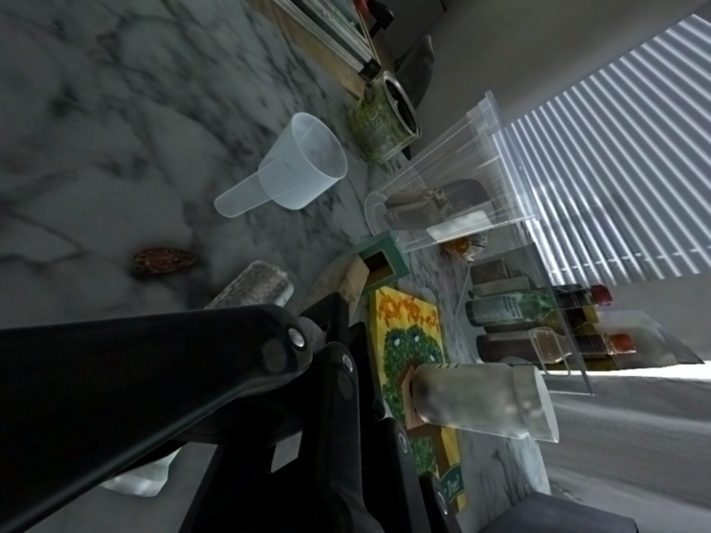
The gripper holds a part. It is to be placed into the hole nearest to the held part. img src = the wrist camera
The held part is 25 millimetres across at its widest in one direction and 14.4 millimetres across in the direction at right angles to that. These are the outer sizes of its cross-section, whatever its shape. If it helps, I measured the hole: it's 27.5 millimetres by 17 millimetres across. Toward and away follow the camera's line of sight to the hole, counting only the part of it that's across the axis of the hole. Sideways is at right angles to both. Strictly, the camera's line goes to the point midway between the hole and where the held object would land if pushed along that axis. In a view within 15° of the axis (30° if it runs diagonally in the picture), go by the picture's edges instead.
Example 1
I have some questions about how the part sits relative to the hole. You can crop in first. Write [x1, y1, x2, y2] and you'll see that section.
[280, 210, 420, 350]
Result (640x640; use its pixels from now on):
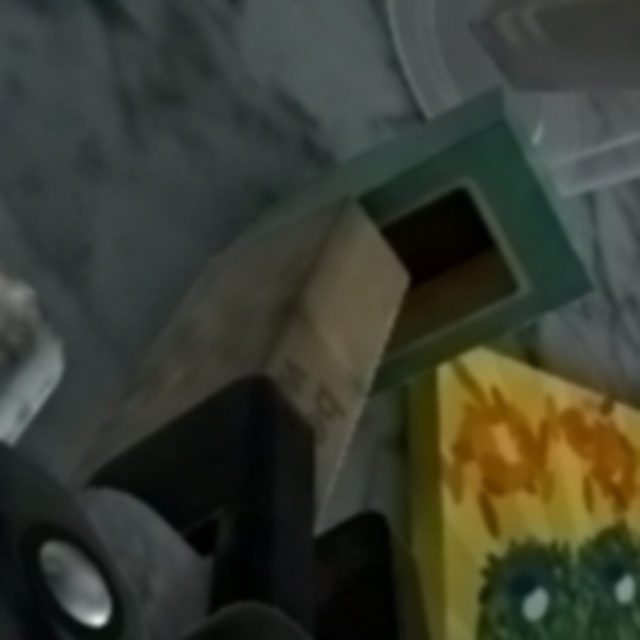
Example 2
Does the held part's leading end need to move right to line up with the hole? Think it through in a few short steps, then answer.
Leading end at [308, 266], hole at [406, 281]
Gap along the axis ≈ 8.6 mm
Pushed straight in, it lands at [319, 250]
Its miss has a component of 92.3 px left
Scale that way ≈ 7.05 px/mm
Offset = 92.3 / 7.05 = 13.1 mm
Final answer: yes
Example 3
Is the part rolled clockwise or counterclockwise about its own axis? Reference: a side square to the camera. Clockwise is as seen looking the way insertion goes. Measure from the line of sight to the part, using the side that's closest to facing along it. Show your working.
Across its leading end, its midline runs from [277, 225] to [338, 306]
Square to the camera, that would run from [260, 241] to [355, 291]
So it's rolled about 32° clockwise
Final answer: clockwise
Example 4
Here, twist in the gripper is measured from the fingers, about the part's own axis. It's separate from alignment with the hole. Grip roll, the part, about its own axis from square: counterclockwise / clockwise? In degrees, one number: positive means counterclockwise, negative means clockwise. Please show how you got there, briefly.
Across its leading end, its midline runs from [277, 225] to [338, 306]
Square in the fingers, that would run from [277, 225] to [337, 306]
So it's rolled about 0°
Final answer: 0
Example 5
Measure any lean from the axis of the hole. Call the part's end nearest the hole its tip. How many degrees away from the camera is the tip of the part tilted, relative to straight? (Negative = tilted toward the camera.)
-22°
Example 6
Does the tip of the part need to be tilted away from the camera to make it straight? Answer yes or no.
yes
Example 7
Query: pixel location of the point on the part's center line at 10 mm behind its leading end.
[284, 312]
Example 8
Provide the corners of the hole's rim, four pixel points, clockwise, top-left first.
[294, 273], [464, 183], [521, 289], [351, 372]
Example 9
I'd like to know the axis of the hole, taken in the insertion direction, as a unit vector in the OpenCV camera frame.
[0.14, -0.26, 0.95]
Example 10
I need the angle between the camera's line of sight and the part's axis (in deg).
40
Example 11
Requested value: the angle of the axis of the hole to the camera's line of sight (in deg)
17
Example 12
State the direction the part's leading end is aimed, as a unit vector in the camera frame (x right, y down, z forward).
[0.27, -0.57, 0.78]
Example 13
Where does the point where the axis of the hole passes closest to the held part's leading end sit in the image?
[400, 299]
